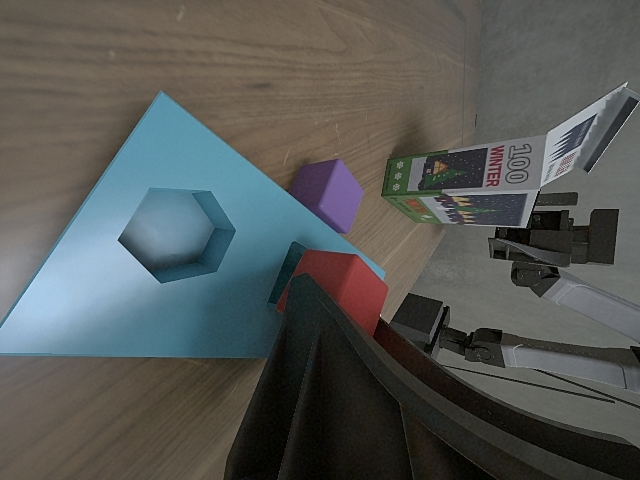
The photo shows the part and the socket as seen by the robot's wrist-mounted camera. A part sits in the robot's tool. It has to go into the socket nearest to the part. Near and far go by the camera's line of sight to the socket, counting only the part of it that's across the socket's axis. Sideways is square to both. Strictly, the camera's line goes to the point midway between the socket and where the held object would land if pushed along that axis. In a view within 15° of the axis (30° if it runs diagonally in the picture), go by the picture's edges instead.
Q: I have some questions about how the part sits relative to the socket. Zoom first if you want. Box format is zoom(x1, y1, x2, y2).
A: zoom(220, 160, 380, 320)
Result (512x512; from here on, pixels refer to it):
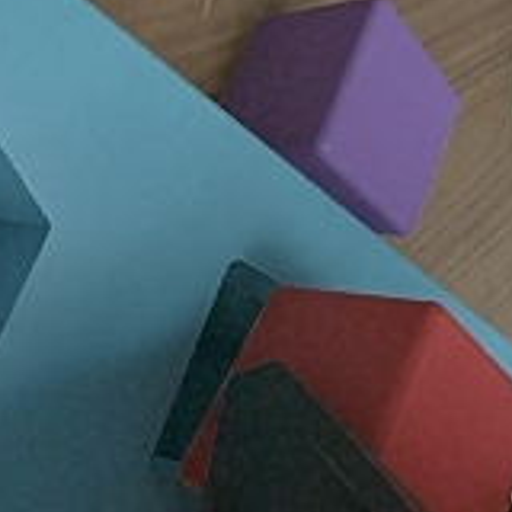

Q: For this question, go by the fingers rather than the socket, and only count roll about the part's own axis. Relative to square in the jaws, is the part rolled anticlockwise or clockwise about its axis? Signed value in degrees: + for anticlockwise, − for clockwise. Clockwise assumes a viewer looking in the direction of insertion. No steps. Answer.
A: -9

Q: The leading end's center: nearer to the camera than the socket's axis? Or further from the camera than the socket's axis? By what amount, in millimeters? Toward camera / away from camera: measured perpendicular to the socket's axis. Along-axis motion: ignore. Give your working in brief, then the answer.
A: Leading end at (290, 417), socket at (263, 389)
Gap along the axis ≈ 4.5 mm
Pushed straight in, it lands at (275, 411)
Its miss has a component of 18.2 px further from the camera
Scale that way ≈ 3.28 px/mm
Offset = 18.2 / 3.28 = 5.5 mm
Answer: 5.5 mm further

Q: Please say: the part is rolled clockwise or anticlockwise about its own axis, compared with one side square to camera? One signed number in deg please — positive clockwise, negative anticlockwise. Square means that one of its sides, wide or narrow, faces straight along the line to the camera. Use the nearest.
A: 12

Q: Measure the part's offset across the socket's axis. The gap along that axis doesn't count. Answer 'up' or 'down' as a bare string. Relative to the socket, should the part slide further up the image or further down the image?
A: up

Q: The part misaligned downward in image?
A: Yes

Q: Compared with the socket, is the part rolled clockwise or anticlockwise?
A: Clockwise

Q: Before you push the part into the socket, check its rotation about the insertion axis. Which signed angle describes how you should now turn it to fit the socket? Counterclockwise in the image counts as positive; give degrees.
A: +9°

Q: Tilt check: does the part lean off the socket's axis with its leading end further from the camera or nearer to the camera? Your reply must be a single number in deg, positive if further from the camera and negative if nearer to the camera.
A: 5

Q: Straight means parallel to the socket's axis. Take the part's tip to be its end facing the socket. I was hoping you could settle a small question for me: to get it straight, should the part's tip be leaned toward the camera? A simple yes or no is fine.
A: Yes
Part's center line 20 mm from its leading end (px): (362, 439)
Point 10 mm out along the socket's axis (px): (298, 401)
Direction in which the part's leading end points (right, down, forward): [-0.69, -0.04, 0.72]
